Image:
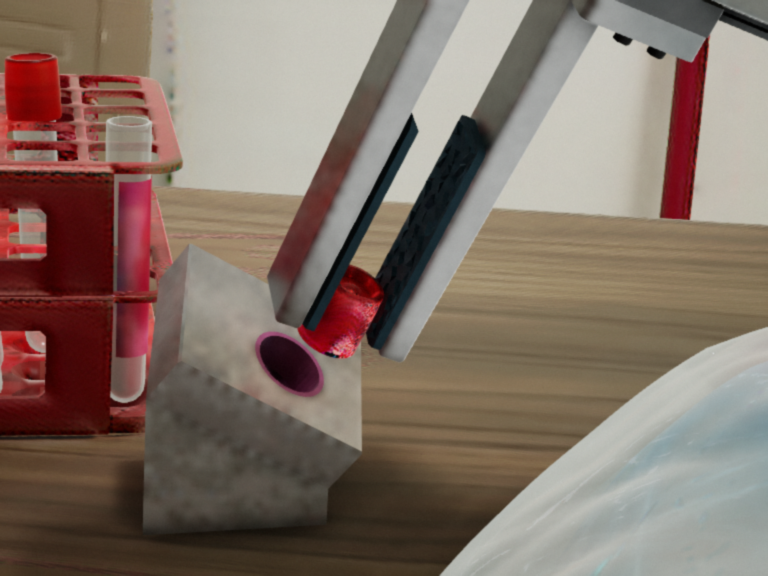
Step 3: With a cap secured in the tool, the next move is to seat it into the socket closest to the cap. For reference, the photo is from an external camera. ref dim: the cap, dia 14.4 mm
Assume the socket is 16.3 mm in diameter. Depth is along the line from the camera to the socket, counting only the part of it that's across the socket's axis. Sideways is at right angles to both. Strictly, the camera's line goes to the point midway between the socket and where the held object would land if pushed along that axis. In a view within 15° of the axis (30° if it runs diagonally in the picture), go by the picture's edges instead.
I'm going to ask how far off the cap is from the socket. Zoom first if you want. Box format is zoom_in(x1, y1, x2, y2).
zoom_in(170, 250, 370, 450)
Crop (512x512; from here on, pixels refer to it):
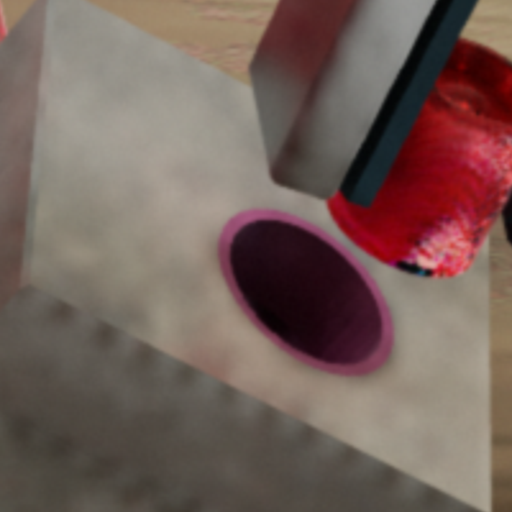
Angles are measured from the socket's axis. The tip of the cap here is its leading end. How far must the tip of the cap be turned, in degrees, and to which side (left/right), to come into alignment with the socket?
12 degrees, left
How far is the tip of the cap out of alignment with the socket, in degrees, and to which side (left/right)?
12 degrees, right
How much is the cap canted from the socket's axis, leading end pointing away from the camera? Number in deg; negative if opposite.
-3
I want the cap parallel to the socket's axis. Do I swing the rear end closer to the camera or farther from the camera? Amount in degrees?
3 degrees closer
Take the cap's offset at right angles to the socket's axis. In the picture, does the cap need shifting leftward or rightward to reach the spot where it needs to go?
It needs shifting leftward.
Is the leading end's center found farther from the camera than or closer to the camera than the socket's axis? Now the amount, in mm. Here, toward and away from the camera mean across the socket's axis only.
4 mm closer
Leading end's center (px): (398, 226)
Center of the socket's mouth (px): (306, 291)
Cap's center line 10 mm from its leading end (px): (447, 137)
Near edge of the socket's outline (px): (270, 330)
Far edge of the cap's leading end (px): (426, 196)
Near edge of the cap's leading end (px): (369, 256)
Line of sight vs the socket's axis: 56 degrees
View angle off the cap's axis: 61 degrees
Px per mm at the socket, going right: 11.2
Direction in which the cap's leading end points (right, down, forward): [-0.44, 0.77, 0.46]
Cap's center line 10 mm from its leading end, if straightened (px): (463, 154)
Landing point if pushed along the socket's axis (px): (308, 323)
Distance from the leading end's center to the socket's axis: 4 mm
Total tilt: 12 degrees
